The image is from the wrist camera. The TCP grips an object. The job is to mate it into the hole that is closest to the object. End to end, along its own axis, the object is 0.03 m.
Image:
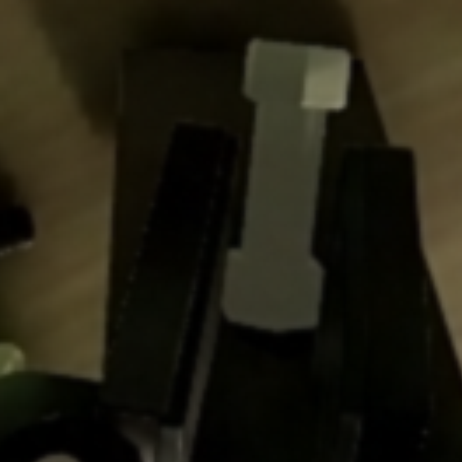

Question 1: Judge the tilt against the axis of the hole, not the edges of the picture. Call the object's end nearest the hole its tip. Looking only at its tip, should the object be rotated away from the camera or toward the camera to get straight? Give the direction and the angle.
Away from the camera, 30°

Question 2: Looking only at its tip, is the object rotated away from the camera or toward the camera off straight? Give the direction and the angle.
Toward the camera, 30°

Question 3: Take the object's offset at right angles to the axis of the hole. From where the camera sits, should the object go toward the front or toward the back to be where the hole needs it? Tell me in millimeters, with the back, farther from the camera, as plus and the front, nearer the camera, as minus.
+3.6 mm

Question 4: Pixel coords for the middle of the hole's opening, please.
(281, 318)

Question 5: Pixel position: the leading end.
(268, 317)

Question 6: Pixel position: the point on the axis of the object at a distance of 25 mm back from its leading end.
(294, 88)

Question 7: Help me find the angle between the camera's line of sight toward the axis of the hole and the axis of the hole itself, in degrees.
46°

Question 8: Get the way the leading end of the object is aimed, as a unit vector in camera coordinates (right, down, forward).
[-0.11, 0.99, 0.01]

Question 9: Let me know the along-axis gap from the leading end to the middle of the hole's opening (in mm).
3.3 mm

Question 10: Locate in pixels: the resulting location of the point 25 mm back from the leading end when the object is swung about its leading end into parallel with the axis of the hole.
(298, 128)

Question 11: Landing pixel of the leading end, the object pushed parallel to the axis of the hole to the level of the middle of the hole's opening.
(264, 339)
